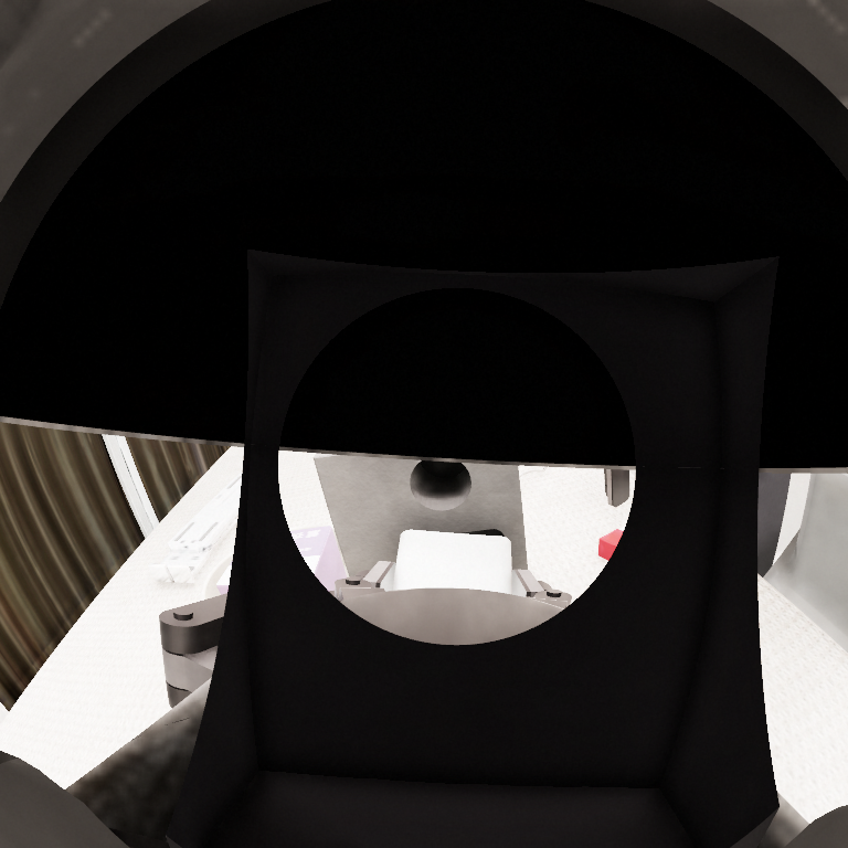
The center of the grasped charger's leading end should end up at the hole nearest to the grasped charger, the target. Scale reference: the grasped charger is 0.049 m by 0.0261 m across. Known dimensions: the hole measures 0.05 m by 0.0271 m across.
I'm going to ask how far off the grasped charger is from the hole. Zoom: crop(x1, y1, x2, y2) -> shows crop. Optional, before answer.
crop(350, 480, 540, 670)
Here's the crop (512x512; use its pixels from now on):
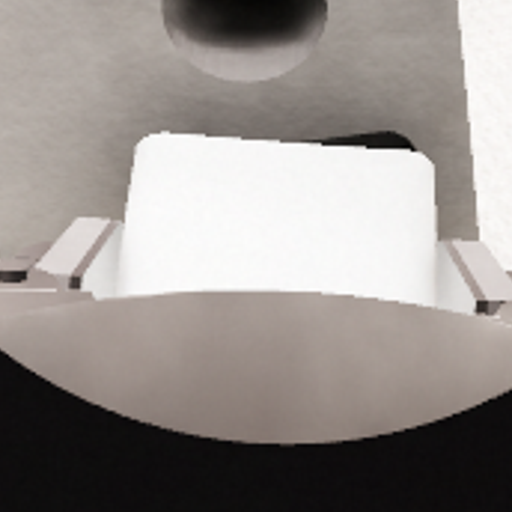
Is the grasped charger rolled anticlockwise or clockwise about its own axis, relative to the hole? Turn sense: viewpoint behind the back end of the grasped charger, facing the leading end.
Clockwise
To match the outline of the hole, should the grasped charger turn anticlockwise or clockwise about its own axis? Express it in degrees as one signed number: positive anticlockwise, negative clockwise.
13
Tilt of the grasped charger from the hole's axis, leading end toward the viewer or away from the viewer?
Toward
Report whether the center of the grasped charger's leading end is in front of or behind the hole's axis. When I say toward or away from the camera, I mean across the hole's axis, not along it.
In front
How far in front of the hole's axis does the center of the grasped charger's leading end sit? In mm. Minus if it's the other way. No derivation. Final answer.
10
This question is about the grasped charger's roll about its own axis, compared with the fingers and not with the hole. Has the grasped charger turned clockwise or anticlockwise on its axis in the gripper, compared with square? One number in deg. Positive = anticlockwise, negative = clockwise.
-1
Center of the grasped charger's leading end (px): [282, 183]
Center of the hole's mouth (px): [280, 208]
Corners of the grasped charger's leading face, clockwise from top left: [135, 128], [439, 150], [414, 230], [140, 210]
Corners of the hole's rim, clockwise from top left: [127, 160], [414, 127], [428, 251], [158, 279]
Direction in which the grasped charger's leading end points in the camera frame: [0.10, -0.66, 0.75]
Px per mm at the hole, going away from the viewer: 4.5
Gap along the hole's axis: 6 mm
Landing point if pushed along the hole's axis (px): [283, 164]
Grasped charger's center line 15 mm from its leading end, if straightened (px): [279, 236]
